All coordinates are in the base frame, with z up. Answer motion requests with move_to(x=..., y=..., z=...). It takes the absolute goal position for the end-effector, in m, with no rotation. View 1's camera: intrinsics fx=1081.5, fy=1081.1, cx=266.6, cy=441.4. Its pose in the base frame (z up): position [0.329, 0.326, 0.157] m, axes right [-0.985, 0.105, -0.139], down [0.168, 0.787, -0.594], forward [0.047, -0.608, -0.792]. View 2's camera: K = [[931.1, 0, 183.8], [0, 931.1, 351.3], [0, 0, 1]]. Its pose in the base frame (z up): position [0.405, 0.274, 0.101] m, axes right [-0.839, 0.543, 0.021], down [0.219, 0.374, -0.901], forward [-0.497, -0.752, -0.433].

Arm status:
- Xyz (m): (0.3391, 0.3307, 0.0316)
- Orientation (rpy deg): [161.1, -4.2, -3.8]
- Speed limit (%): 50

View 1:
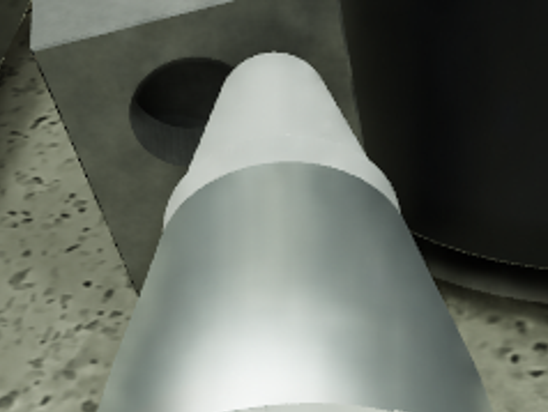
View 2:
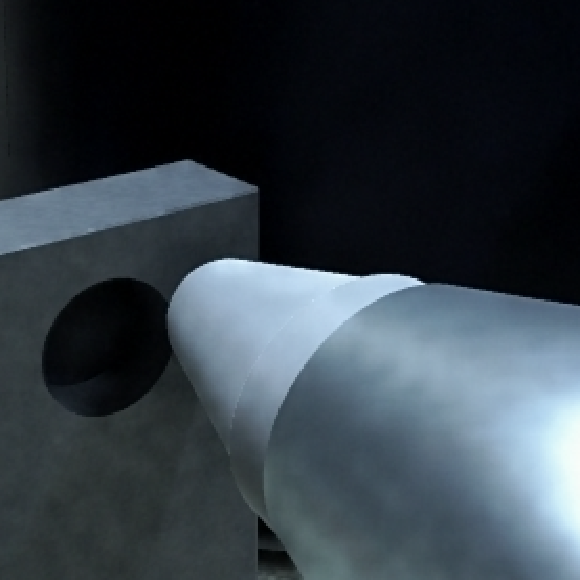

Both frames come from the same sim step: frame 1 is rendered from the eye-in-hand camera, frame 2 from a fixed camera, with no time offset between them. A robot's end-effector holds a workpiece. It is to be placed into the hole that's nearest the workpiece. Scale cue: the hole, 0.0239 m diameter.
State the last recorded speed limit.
50%
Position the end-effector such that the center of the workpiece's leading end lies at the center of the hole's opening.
move_to(x=0.3538, y=0.3249, z=0.0256)
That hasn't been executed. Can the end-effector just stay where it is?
move_to(x=0.3391, y=0.3307, z=0.0316)
